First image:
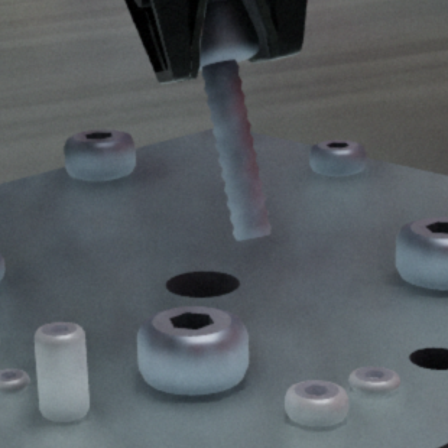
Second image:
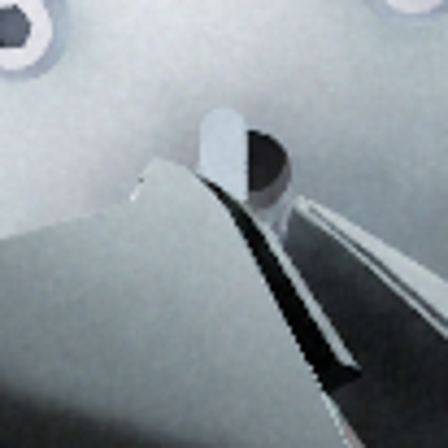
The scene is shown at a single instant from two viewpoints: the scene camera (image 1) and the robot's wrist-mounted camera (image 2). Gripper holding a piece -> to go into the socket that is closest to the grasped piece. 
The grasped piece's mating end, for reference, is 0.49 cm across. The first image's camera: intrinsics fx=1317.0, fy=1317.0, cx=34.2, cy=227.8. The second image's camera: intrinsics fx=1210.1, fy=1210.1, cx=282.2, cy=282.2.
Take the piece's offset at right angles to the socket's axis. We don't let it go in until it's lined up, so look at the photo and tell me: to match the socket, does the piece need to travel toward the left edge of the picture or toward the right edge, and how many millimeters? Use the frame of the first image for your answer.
Toward the left edge, 7 mm
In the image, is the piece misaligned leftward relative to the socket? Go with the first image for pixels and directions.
No
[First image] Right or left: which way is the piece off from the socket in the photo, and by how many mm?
Right, 7 mm
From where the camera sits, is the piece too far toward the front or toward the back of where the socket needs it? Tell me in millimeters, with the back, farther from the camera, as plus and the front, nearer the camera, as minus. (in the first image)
-4 mm
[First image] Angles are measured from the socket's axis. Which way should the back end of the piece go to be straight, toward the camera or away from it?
Toward the camera, by 17°.
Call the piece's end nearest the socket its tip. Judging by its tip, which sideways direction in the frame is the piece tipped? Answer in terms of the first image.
Right
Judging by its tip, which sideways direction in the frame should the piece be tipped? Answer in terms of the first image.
Left
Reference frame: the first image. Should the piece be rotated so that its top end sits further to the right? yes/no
yes
